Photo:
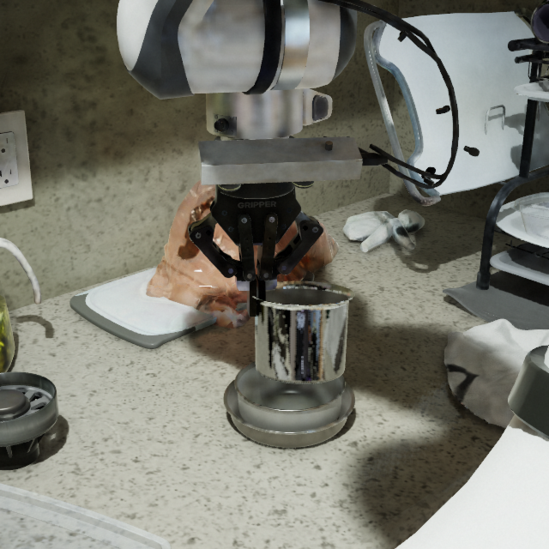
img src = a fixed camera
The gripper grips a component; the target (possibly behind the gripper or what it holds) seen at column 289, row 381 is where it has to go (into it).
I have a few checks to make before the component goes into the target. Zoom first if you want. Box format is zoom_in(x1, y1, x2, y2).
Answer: zoom_in(200, 240, 400, 440)
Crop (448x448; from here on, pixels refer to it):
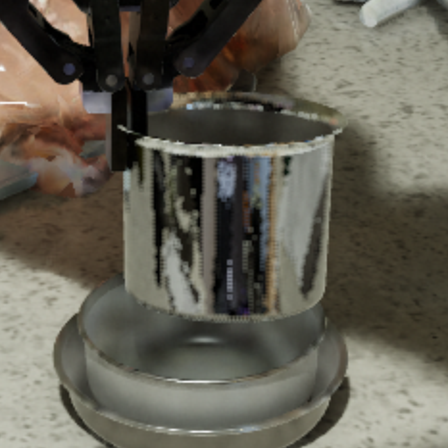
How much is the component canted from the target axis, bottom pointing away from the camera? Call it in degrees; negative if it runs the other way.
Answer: -10.8
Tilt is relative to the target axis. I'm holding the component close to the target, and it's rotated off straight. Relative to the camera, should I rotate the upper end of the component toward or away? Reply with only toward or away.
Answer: toward
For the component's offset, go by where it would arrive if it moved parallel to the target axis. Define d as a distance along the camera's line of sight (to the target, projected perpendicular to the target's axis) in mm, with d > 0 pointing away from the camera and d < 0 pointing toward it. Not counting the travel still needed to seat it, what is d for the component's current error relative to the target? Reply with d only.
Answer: 4.9
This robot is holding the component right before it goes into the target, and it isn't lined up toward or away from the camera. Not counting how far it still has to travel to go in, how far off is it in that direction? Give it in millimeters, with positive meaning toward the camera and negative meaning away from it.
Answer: -4.9 mm
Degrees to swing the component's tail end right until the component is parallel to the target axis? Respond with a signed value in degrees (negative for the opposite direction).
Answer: -0.5
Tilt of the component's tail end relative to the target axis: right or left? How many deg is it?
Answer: right, 0.5°
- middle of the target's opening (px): (201, 316)
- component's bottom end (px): (224, 291)
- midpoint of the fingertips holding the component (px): (126, 162)
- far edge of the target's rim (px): (203, 259)
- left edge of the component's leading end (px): (126, 289)
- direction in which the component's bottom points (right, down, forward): [-0.02, 0.98, 0.21]
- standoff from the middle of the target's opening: 9.8 mm
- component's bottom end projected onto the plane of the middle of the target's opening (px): (224, 311)
